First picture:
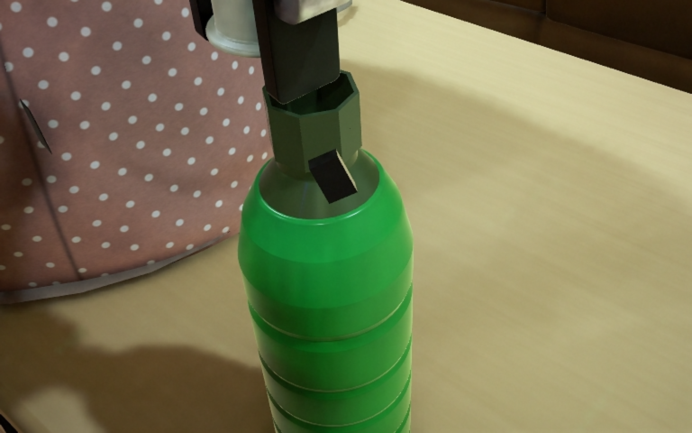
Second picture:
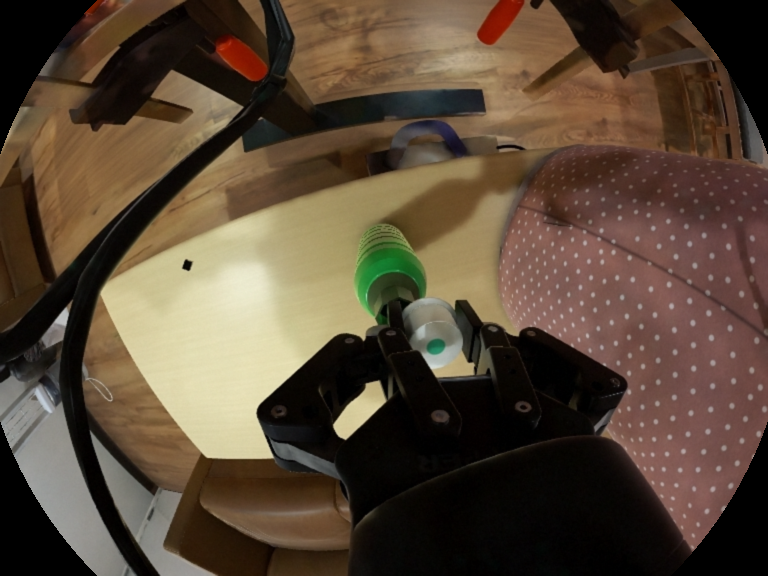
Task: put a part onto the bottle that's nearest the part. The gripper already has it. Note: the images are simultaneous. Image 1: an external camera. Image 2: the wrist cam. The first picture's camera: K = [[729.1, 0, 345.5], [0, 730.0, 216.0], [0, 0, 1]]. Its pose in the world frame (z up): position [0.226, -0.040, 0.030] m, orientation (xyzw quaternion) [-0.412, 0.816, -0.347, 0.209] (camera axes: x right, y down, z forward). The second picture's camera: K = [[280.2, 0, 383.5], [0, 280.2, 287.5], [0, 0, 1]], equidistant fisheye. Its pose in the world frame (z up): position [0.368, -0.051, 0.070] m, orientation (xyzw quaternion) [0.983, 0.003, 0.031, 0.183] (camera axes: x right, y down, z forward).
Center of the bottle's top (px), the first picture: (310, 89)
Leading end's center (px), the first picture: (268, 28)
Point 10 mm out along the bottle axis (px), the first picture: (307, 59)
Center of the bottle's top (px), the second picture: (398, 318)
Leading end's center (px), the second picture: (427, 324)
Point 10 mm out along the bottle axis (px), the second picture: (400, 326)
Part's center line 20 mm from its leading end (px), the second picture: (434, 343)
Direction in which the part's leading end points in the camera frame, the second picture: [-0.06, -0.38, 0.92]
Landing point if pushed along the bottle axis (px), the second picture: (422, 313)
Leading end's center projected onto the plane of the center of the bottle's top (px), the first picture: (274, 72)

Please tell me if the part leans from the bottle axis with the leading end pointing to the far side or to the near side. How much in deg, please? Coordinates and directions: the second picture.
Near side, 1 deg

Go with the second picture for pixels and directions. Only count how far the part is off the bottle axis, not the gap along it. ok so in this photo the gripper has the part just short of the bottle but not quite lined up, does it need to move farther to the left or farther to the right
farther to the left

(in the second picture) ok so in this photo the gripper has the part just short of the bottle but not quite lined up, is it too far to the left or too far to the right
too far to the right

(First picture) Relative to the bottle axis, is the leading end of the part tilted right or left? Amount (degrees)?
Left, 1 deg
